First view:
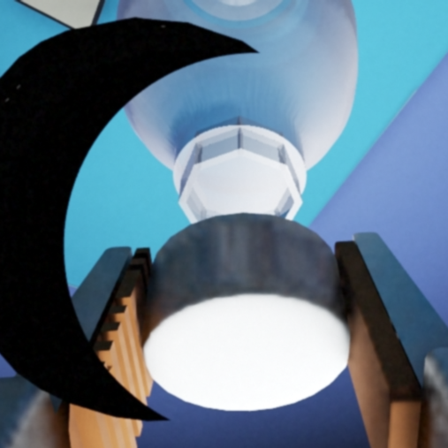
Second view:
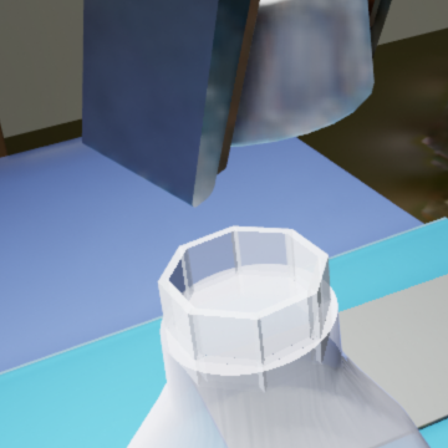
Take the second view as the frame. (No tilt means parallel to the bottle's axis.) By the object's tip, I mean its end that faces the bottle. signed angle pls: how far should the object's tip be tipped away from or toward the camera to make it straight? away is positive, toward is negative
+2°
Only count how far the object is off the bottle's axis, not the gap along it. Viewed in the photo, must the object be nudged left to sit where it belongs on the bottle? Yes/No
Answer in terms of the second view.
Yes
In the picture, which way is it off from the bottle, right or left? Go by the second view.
right
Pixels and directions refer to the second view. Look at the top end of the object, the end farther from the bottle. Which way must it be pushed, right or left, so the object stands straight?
Right
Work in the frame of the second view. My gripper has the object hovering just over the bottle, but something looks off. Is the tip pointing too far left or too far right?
Too far right.
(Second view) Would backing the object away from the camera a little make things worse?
No
